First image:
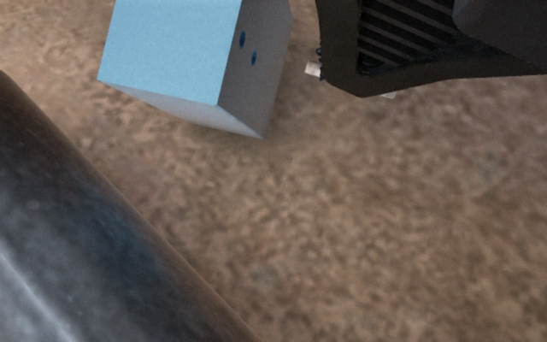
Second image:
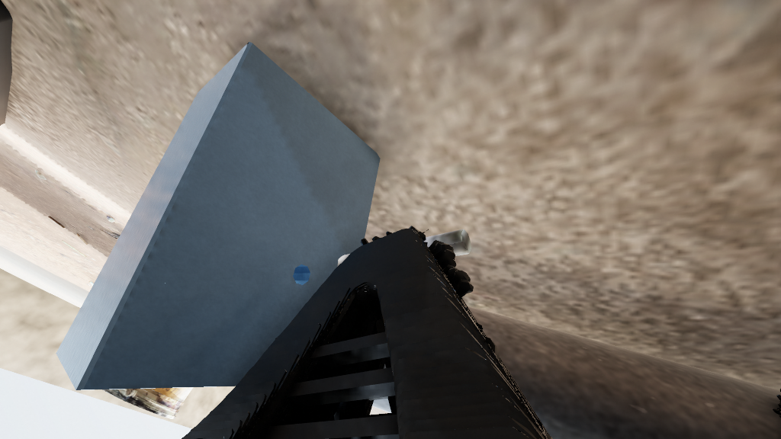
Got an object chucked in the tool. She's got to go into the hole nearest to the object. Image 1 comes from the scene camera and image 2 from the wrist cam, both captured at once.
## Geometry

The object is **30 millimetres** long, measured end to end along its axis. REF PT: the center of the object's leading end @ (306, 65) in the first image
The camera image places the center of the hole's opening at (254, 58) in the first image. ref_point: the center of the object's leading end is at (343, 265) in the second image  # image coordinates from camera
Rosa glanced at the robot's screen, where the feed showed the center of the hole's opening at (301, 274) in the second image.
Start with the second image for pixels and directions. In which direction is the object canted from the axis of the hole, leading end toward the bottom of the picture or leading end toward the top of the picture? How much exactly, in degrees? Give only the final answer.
Down, 7°

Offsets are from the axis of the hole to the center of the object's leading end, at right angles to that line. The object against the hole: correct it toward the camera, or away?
away

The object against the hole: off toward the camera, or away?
toward the camera

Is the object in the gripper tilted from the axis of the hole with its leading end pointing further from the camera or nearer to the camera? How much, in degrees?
Nearer, 6°

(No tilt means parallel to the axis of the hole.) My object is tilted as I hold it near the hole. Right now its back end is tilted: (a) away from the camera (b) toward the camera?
a
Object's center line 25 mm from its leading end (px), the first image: (381, 88)
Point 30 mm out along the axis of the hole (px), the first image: (346, 76)
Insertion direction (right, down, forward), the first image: [-0.96, -0.23, 0.15]
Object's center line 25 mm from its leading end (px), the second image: (443, 245)
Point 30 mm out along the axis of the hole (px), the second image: (390, 274)
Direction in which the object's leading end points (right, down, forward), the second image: [-0.84, 0.23, 0.49]
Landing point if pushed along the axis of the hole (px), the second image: (299, 266)
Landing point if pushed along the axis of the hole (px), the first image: (255, 55)

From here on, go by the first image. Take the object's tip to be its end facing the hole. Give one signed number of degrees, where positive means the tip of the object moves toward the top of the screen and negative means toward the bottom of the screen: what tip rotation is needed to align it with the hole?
-5
